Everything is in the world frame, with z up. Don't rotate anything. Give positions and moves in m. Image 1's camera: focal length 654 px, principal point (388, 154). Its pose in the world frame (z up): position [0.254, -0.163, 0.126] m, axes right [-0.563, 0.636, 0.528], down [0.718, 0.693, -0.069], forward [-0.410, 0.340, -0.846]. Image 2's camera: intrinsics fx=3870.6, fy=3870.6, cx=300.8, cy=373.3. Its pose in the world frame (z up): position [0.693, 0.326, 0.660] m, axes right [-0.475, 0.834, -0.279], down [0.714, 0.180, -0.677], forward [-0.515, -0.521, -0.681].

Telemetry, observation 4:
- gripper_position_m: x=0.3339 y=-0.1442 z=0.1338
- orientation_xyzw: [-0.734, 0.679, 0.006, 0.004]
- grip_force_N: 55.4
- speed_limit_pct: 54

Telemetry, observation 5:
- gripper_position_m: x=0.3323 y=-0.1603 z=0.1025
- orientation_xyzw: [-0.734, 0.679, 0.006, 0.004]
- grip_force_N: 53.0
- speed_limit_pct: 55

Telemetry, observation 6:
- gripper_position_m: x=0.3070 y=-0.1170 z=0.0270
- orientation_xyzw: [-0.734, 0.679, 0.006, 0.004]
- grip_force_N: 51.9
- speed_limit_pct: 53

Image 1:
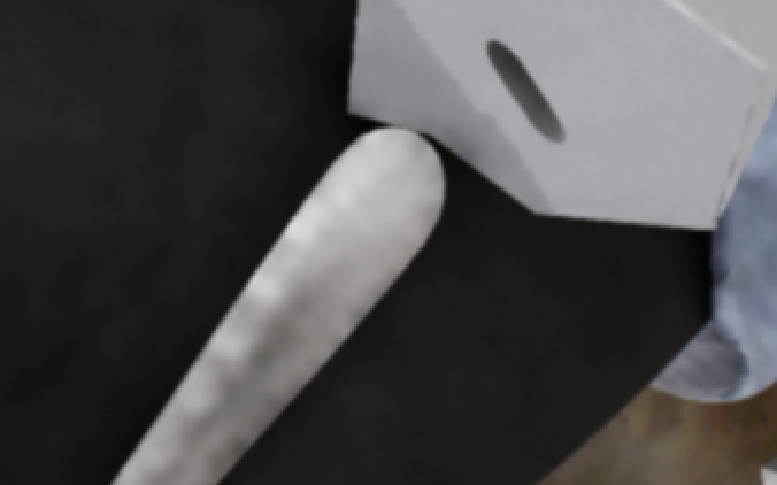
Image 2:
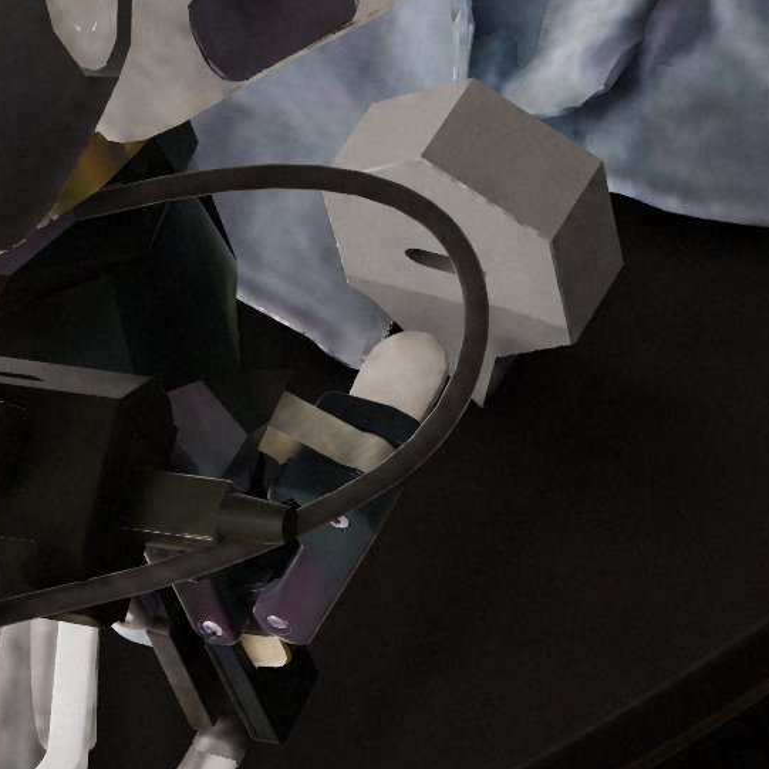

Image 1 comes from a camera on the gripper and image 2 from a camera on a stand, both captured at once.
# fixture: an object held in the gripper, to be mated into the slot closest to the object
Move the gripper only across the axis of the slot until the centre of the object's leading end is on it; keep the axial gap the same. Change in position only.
x=0.0000 y=0.0030 z=0.0118
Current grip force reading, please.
51.9 N
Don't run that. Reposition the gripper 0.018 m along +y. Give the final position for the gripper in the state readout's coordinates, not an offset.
x=0.3070 y=-0.0990 z=0.0270
